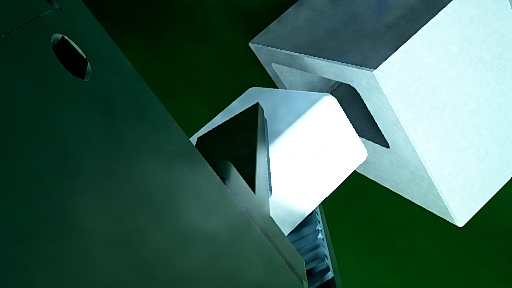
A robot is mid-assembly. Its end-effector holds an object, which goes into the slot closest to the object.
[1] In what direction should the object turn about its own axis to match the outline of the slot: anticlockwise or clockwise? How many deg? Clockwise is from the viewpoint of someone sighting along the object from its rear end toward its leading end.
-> 5 deg clockwise
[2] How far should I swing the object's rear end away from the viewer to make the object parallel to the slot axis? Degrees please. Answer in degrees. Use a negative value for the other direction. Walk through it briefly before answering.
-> Leading end at [305, 115]
10 mm back along its center line: [286, 132]
If it were straight, that would be at [285, 132]
The difference has a component of 0.6 px toward the viewer
At about 0.55 px/mm, that's 0.6 / 0.55 = 1.1 mm
Its rear end leans asin(1.1 / 10) = 6° that way, so its leading end points away from the viewer
Answer: 6
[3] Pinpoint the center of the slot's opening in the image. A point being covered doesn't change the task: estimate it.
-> [324, 101]
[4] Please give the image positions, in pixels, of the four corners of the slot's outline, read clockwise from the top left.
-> [269, 61], [354, 85], [393, 151], [302, 112]
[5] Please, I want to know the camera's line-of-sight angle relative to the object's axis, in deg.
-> 69
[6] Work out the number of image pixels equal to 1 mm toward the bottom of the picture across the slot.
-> 2.7
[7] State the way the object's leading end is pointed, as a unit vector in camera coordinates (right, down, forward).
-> [0.73, -0.64, 0.25]
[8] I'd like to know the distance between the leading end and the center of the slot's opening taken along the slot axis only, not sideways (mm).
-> 8.6
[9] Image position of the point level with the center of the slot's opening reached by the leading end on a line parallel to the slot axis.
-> [323, 99]
